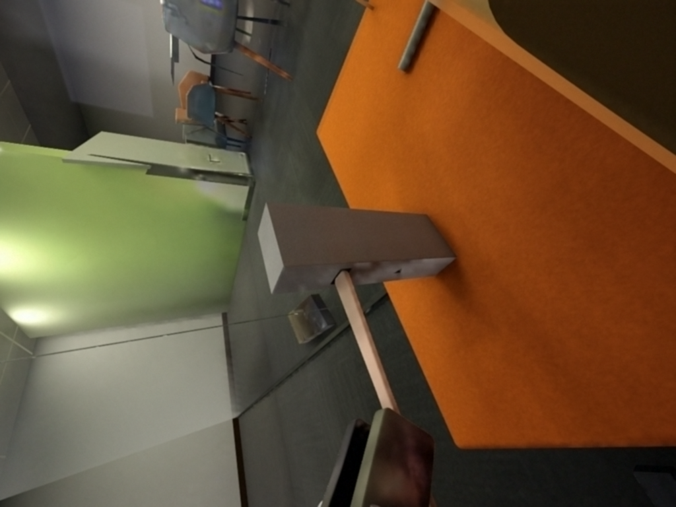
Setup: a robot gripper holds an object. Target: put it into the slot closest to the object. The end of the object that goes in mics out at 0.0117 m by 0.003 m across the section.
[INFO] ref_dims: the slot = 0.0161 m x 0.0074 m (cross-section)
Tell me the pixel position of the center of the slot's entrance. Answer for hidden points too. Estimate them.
[340, 276]
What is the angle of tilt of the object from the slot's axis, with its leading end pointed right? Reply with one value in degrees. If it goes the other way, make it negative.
+1
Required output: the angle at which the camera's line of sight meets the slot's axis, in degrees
65°
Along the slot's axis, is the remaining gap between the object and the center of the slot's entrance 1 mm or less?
Yes
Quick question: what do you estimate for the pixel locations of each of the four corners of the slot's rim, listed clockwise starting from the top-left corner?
[340, 268], [352, 268], [340, 283], [329, 284]
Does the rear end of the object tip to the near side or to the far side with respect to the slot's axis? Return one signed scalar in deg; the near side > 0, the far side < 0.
0
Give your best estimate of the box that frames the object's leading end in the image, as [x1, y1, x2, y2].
[333, 269, 347, 279]
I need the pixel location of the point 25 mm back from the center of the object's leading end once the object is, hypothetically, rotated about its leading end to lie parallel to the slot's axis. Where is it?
[357, 316]
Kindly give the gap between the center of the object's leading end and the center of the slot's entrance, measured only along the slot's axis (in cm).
0.01 cm
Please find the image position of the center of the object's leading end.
[340, 274]
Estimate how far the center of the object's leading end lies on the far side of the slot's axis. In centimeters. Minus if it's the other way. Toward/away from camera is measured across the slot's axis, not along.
-0.28
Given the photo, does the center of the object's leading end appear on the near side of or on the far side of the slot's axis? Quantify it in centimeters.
Near side, 0.28 cm
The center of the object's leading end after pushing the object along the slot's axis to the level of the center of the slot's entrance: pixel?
[340, 274]
